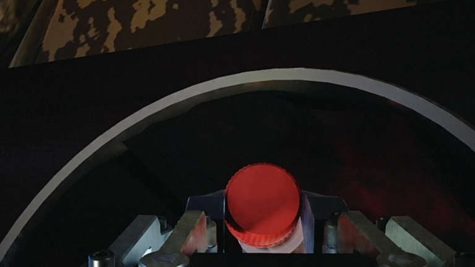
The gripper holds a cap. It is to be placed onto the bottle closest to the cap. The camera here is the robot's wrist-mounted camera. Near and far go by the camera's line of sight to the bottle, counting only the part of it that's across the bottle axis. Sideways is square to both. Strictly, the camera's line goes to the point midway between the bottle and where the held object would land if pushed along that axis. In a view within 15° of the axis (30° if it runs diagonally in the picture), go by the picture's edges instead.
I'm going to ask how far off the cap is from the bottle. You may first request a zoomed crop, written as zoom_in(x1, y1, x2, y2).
zoom_in(180, 107, 340, 267)
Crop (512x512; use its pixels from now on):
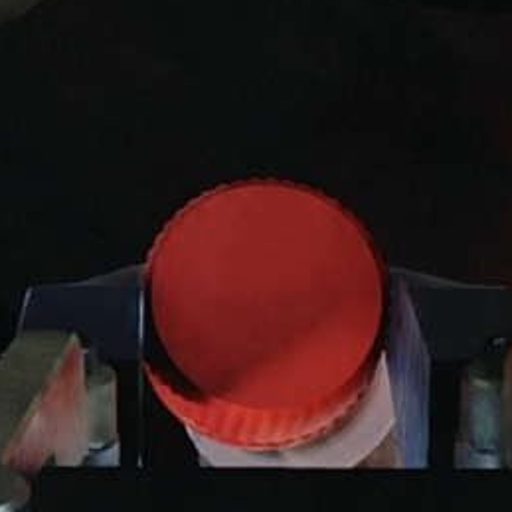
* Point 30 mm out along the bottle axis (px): x=204, y=265
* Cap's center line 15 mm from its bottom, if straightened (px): x=214, y=277
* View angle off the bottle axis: 32°

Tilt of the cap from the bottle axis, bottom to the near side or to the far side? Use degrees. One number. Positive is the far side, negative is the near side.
+25

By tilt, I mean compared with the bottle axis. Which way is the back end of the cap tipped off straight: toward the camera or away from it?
The back end is tipped toward the camera.
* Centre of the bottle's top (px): x=290, y=368
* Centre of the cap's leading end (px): x=258, y=329
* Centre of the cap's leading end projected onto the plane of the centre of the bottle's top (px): x=292, y=369
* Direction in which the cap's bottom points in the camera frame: [-0.02, 0.36, 0.93]
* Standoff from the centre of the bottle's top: 12.3 mm
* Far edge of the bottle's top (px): x=225, y=290
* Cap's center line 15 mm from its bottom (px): x=265, y=300
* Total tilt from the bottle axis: 27°
